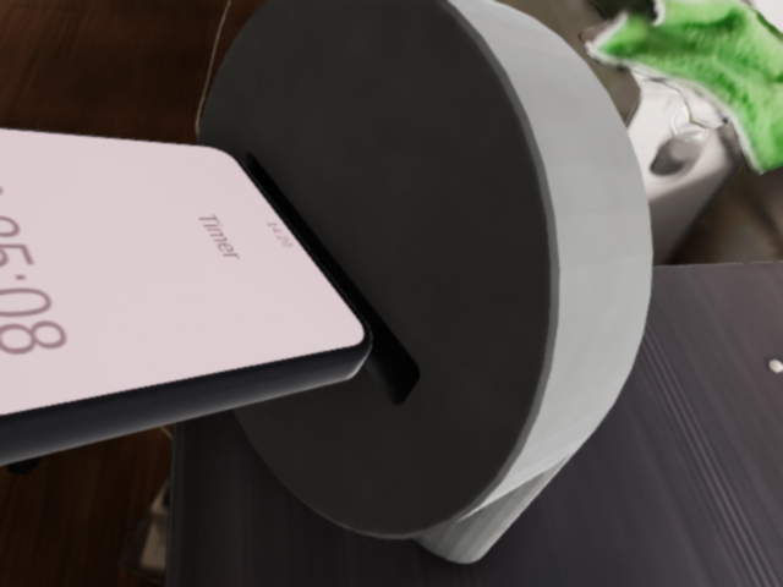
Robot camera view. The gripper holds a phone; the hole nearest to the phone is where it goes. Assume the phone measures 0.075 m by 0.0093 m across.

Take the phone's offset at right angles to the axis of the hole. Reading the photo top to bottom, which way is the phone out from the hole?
Toward the top

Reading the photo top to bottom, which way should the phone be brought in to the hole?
Toward the bottom

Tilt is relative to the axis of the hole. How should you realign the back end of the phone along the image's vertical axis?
Tilt it down

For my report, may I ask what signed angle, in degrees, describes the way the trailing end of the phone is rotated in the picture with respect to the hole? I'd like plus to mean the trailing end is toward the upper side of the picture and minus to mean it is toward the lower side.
+2°

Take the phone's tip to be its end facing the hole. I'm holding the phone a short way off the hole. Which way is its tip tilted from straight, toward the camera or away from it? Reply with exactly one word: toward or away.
away

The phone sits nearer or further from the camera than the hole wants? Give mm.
Further, 5.3 mm.

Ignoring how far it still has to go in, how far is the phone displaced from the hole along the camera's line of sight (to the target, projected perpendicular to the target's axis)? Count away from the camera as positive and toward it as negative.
+5.3 mm
